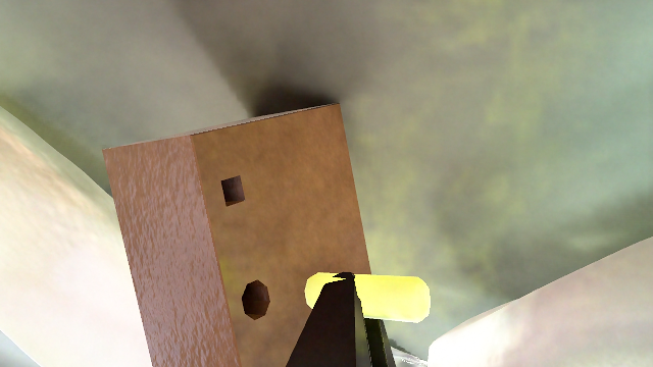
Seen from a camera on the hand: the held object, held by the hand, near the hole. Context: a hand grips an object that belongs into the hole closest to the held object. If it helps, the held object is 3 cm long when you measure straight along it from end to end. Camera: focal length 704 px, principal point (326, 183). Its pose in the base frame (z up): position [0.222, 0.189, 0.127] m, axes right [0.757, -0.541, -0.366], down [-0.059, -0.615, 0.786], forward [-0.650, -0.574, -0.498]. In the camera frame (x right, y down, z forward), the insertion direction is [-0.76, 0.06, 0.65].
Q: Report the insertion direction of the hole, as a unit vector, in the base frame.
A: [-1.00, 0.00, 0.00]

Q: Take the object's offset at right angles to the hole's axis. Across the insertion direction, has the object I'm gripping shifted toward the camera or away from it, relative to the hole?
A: It has shifted away from the camera.

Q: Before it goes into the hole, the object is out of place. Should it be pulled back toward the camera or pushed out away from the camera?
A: Pulled back

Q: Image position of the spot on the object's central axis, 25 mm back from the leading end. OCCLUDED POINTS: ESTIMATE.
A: (405, 298)

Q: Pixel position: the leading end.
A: (312, 292)

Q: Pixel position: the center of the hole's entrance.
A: (256, 299)

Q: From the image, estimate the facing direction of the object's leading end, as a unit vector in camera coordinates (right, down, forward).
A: [-0.76, 0.05, 0.65]

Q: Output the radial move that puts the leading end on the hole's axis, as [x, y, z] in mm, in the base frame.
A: [0.0, -0.7, 2.5]

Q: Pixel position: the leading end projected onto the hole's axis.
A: (309, 303)

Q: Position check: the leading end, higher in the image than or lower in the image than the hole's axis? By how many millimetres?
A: higher, 2.5 mm

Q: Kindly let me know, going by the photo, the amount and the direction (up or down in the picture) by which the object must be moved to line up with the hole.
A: Down, 2.5 mm

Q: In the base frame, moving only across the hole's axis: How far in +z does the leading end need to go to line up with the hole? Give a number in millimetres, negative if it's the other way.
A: 2.5

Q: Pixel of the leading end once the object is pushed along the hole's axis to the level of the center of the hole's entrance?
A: (258, 289)

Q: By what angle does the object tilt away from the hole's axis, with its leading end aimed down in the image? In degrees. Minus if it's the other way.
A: 0
